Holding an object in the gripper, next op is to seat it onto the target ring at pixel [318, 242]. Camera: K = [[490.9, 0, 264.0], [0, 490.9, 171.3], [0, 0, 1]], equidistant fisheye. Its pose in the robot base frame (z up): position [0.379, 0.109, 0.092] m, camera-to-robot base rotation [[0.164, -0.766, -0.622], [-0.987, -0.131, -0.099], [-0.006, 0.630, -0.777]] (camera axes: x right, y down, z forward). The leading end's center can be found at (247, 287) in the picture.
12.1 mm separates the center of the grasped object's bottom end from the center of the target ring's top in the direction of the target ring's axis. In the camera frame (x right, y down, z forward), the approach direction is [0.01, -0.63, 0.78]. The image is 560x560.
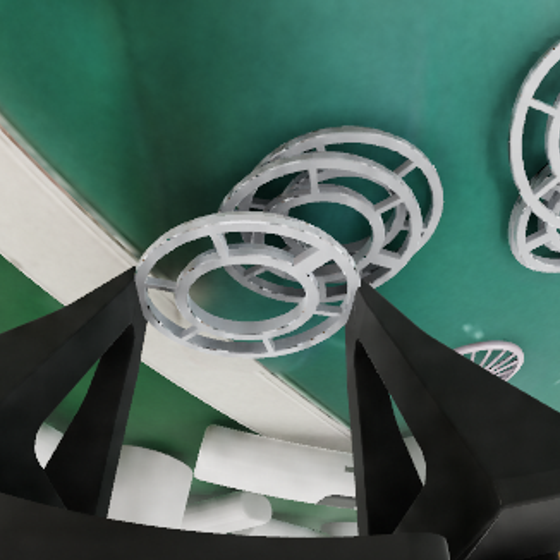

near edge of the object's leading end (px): (237, 209)
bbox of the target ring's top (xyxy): [213, 159, 423, 304]
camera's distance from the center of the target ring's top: 12.3 cm
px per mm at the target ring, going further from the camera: 2.7
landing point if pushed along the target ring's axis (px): (248, 250)
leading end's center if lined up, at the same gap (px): (322, 280)
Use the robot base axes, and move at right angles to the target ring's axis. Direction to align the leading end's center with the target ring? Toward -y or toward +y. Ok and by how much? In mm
16.9 mm -y
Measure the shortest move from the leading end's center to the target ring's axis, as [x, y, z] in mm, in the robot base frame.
[5.6, -16.9, 0.0]
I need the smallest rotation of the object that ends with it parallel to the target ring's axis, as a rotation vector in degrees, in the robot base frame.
[-1, -1, 0]
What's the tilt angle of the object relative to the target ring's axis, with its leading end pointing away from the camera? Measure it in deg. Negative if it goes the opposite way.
0
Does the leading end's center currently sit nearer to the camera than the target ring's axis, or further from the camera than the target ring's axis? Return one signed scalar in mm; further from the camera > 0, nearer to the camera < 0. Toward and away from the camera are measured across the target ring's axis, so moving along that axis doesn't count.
1.9
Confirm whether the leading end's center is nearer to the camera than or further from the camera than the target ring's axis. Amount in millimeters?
1.9 mm further
